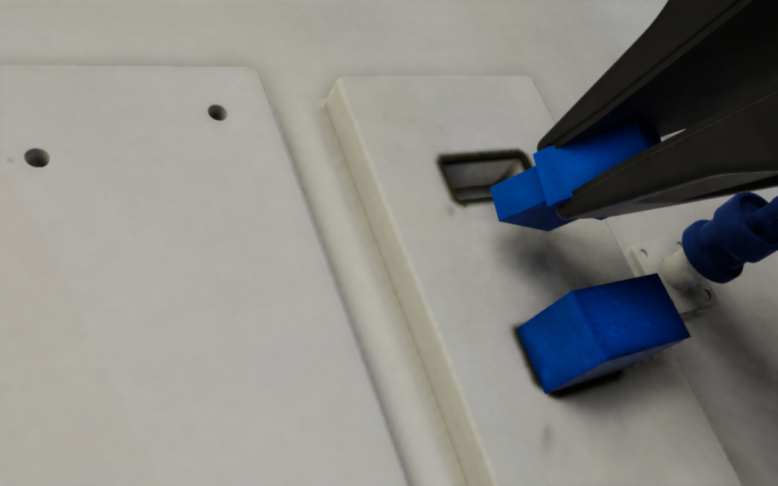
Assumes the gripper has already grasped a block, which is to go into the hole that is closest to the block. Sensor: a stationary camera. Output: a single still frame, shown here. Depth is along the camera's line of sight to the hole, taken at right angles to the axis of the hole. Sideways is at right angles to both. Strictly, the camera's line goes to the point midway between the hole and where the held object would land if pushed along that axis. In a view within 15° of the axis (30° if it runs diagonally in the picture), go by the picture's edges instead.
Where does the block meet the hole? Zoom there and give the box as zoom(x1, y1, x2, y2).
zoom(360, 120, 640, 400)
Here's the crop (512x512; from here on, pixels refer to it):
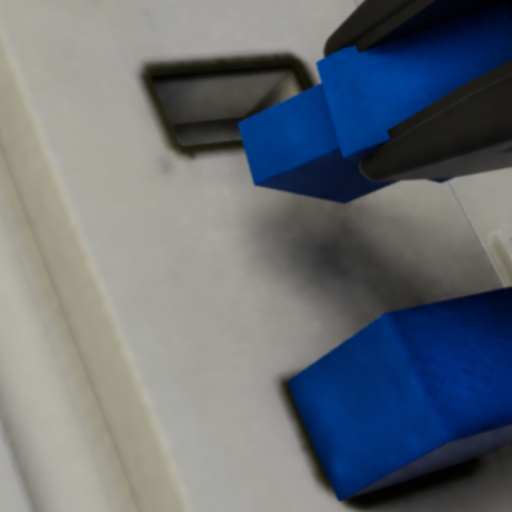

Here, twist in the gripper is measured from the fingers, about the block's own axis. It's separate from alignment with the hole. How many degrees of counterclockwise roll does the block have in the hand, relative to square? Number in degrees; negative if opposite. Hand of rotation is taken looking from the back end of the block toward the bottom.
-1

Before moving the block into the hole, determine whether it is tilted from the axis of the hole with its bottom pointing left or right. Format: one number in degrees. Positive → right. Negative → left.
-18

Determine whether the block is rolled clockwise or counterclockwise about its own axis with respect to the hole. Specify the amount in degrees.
3° clockwise

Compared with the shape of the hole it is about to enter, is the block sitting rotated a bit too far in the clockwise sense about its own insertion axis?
Yes

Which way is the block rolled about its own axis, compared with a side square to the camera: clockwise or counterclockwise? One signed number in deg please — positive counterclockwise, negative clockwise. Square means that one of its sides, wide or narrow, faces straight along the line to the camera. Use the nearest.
-18

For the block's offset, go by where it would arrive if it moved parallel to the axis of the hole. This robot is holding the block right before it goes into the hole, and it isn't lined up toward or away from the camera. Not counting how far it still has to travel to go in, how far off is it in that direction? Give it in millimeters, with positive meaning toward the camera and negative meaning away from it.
+9.9 mm

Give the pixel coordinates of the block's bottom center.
(293,165)

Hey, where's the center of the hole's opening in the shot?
(240,103)

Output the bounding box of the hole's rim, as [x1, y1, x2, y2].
[150, 64, 327, 145]

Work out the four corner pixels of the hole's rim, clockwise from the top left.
(150,75), (295,64), (327,128), (181,145)

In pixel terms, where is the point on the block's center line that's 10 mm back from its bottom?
(382,125)

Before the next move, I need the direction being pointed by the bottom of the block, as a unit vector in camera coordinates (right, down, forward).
[-0.74, 0.35, 0.58]

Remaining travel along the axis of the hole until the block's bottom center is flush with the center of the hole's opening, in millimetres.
7.9 mm

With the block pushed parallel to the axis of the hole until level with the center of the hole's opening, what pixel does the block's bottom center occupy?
(251,205)
